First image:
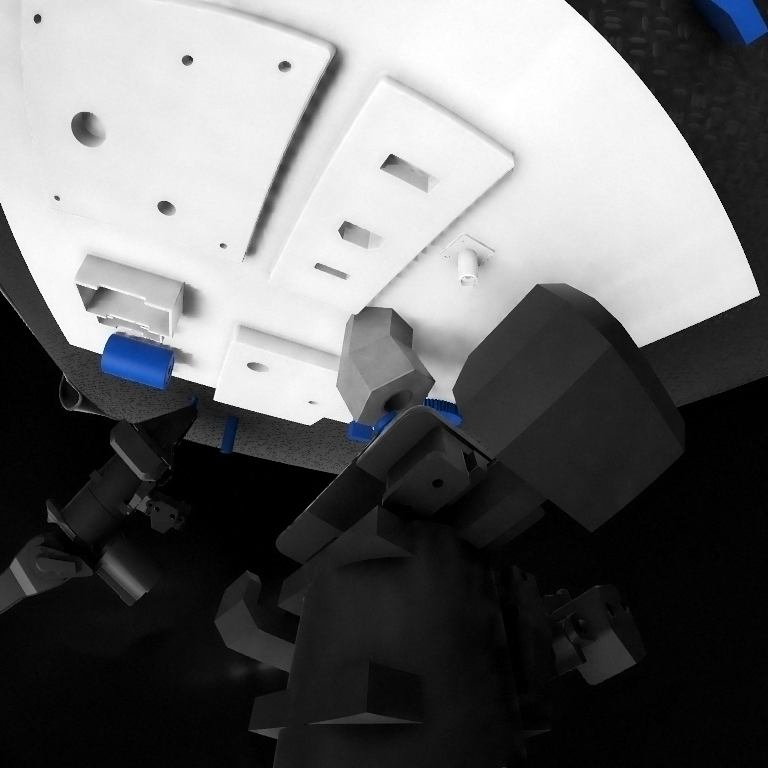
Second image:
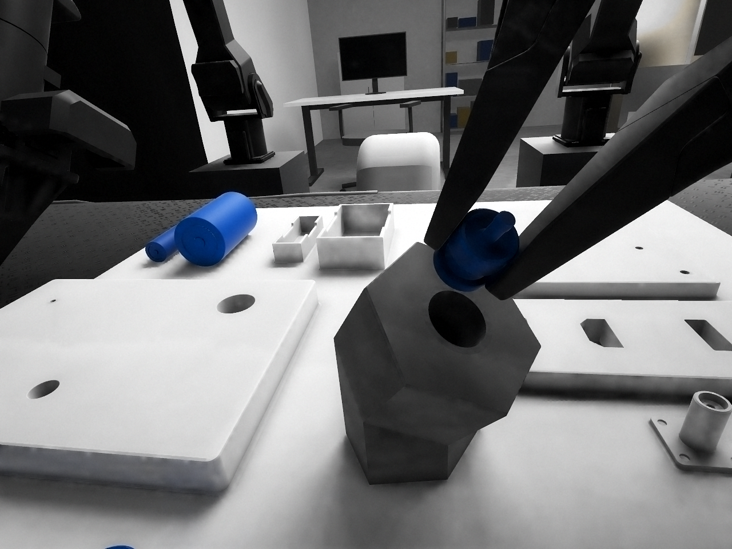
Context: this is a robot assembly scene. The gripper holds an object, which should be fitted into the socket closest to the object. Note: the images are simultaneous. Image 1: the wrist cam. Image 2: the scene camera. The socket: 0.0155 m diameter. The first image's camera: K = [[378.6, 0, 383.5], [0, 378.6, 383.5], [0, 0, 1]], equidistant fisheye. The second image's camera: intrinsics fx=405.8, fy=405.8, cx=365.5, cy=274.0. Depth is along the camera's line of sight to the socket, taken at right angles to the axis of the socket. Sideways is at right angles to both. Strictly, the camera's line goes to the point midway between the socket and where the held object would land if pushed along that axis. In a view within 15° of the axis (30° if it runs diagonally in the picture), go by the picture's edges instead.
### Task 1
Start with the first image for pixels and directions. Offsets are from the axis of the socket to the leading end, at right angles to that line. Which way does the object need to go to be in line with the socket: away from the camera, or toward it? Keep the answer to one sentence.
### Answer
It needs to go away from the camera.
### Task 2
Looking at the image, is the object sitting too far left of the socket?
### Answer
Yes
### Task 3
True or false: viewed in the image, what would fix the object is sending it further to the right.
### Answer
True
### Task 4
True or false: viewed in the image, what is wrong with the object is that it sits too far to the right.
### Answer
False
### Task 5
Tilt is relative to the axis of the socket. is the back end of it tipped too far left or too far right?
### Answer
right
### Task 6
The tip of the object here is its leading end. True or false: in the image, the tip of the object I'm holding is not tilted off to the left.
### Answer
False
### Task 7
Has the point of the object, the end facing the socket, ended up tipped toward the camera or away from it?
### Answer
Toward the camera
